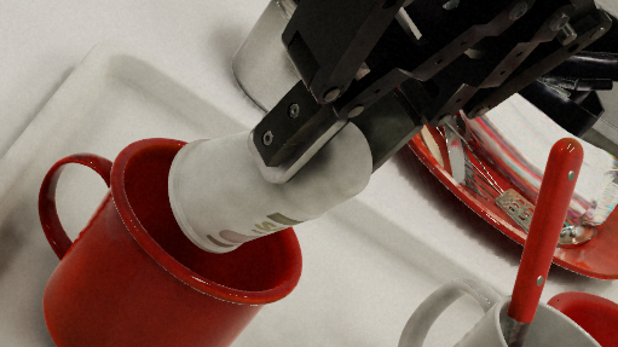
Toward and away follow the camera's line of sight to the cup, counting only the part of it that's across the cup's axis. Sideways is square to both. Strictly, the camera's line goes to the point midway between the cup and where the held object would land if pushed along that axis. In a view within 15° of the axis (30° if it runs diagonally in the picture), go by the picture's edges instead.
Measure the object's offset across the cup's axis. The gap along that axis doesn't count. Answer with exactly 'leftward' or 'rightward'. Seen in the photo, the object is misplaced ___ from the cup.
leftward
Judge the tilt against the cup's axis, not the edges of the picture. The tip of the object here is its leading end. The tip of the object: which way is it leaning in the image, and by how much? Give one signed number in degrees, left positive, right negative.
26°
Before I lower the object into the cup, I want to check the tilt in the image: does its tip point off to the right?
No
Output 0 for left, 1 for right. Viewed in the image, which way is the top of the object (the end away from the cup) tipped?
1
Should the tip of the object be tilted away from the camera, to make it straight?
No
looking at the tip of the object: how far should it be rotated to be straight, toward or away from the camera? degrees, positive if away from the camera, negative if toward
-18°
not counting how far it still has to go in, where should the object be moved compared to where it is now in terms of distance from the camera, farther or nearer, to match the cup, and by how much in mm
farther, 15 mm
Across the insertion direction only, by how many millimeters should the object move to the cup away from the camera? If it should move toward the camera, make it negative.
+15 mm
